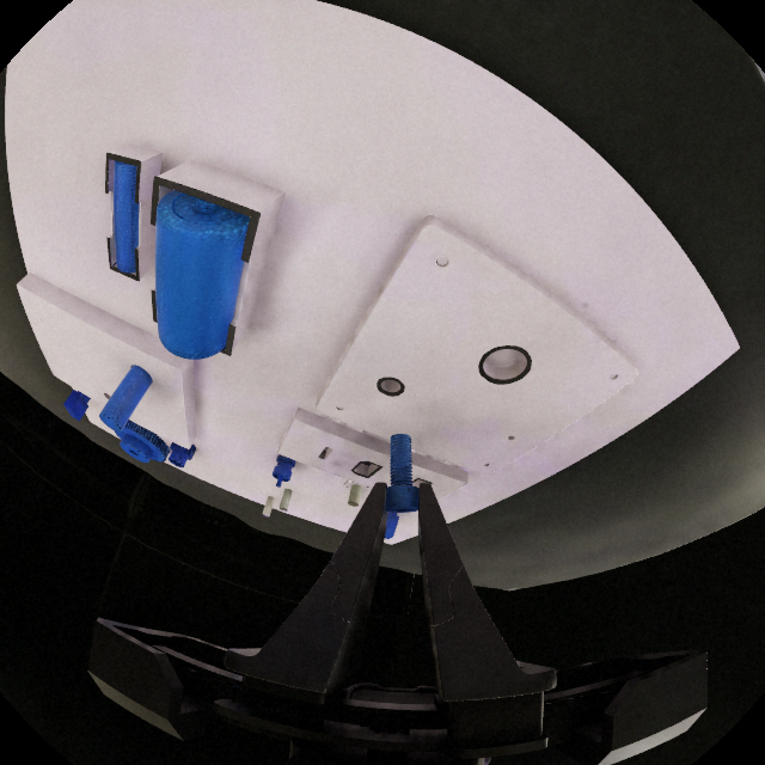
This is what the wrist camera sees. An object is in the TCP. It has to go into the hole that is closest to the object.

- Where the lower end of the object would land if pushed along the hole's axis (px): (407, 388)
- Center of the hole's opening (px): (390, 386)
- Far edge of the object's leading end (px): (399, 441)
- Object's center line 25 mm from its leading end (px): (402, 501)

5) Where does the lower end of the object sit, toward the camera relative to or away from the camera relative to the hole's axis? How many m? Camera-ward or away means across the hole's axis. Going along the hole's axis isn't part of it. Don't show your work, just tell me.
Toward, 0.0009 m
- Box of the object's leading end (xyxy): [390, 433, 411, 441]
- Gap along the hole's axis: 0.0252 m

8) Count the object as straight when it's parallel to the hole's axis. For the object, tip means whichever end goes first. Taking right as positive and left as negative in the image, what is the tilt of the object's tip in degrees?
-9°

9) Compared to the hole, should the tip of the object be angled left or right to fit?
Right.
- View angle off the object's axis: 69°

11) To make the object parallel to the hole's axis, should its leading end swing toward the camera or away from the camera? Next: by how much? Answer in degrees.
Away, 10°

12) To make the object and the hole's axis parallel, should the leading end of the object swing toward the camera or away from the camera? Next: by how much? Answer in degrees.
Away, 10°
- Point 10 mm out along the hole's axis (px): (387, 405)
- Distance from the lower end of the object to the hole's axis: 0.0073 m
